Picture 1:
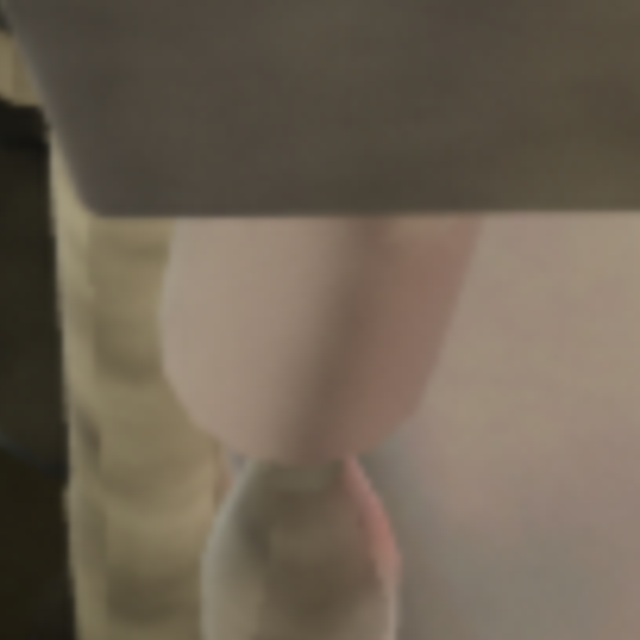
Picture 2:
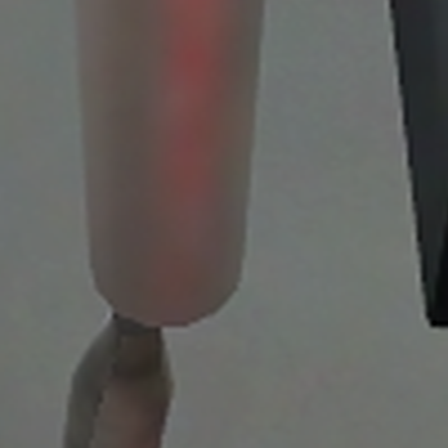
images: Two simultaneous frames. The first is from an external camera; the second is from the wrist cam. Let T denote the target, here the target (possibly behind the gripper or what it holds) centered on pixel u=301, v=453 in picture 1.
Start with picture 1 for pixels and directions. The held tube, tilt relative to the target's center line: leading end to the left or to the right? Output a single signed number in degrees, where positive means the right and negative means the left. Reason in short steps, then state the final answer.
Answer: Leading end at (299, 335)
10 mm back along its center line: (320, 255)
If it were straight, that would be at (300, 233)
The difference has a component of 20.0 px to the right
At about 24.26 px/mm, that's 20.0 / 24.26 = 0.8 mm
Its top leans asin(0.8 / 10) = 5° that way, so its leading end points to the left
=> -5
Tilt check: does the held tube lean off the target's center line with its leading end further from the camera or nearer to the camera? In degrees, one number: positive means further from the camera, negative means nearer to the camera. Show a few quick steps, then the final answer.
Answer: Leading end at (299, 335)
10 mm back along its center line: (320, 255)
If it were straight, that would be at (300, 233)
The difference has a component of 21.0 px nearer to the camera
At about 21.25 px/mm, that's 21.0 / 21.25 = 1.0 mm
Its top leans asin(1.0 / 10) = 6° that way, so its leading end points further from the camera
=> 6
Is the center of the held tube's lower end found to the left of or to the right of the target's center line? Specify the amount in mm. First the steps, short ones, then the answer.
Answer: Leading end at (299, 335), target at (301, 453)
Gap along the axis ≈ 9.2 mm
Pushed straight on, it lands at (299, 422)
Its miss has a component of 3.0 px to the left
Scale that way ≈ 22.62 px/mm
Offset = 3.0 / 22.62 = 0.1 mm
=> left, 0.1 mm
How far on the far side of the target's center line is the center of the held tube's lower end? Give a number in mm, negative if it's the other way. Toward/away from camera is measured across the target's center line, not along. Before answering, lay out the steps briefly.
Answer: Picture 1: leading end at (299, 335), target at (301, 453)
Picture 2: leading end at (166, 261), target at (136, 317)
Let g be the gap along the axis, d the offset away from picture 1's camera, and s the offset to the right in picture 1
s ≈ -0.1 mm
In picture 1 it looks 5.2 mm out along the axis: 0.41 g + 0.91 d = 5.2
In picture 2 it looks 4.9 mm out along the axis: 0.51 g + 0.08 d - 0.85 s = 4.9
Solving: g = 9.2 mm, d = 1.6 mm
=> 1.6
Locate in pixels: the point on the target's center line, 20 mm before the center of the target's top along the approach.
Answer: (303, 256)
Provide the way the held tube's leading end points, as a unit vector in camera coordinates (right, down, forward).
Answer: [-0.24, 0.41, 0.88]
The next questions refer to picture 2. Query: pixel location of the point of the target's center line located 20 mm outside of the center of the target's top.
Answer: (161, 185)
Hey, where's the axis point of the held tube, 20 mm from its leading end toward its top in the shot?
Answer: (167, 131)
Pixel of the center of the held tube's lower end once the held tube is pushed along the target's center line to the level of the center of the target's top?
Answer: (154, 317)
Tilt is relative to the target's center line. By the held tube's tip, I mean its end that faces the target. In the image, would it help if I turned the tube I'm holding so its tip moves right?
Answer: No
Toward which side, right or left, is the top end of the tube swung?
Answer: left
